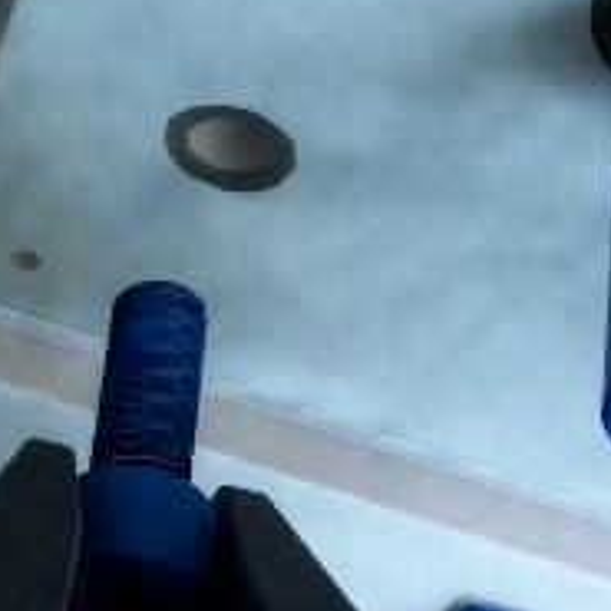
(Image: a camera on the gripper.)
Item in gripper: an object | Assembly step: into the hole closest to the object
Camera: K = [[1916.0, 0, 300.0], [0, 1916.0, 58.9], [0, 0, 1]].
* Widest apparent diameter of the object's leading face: 96 px
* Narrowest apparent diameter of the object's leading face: 60 px
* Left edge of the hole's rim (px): [185, 138]
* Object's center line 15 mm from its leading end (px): [142, 456]
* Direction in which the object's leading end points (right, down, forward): [0.05, -0.68, 0.73]
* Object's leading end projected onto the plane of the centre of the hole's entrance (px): [209, 116]
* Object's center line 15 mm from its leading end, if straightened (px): [123, 461]
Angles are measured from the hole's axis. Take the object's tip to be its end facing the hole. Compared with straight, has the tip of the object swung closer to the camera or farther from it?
farther
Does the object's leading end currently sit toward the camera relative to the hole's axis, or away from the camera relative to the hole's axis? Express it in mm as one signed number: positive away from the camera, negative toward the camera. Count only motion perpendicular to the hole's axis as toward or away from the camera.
-4
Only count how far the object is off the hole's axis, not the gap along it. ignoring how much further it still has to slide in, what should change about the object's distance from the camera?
make it farther
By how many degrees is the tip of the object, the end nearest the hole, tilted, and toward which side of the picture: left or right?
5.4° to the left
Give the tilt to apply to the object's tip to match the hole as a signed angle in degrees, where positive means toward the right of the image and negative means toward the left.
+5.4°
